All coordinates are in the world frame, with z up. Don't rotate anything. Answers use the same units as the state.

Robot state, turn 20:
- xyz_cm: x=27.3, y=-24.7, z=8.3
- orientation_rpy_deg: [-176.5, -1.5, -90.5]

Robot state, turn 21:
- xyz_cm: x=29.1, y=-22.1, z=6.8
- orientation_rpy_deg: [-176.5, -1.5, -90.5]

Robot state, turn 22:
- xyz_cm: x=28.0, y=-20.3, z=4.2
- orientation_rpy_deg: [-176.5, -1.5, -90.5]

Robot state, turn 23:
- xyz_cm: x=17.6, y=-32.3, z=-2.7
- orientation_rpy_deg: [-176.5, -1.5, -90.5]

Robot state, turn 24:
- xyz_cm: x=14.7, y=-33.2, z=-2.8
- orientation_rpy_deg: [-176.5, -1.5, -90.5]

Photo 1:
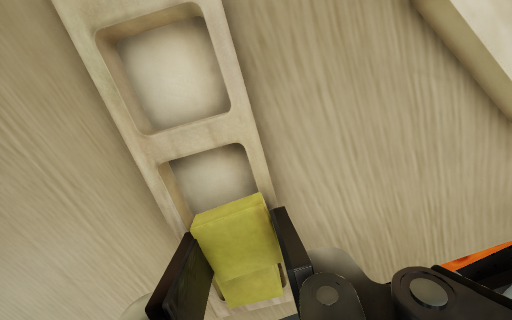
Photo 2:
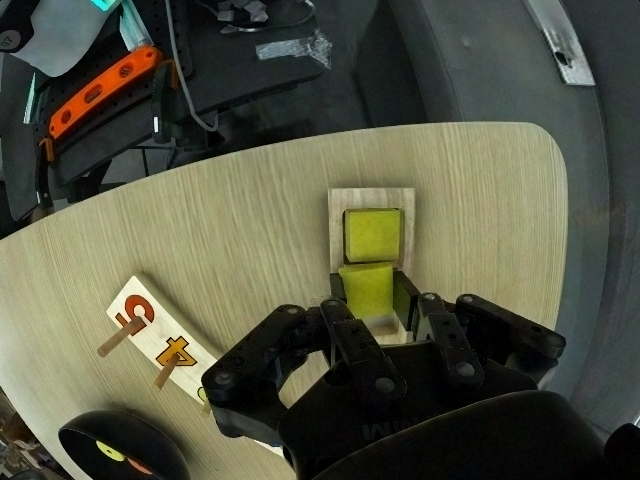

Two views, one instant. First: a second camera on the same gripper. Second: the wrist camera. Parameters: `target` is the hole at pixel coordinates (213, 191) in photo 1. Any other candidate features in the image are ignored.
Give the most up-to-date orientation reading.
[-176.5, -1.5, -90.5]

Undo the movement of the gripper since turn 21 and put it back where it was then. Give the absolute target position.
x=29.1, y=-22.1, z=6.8
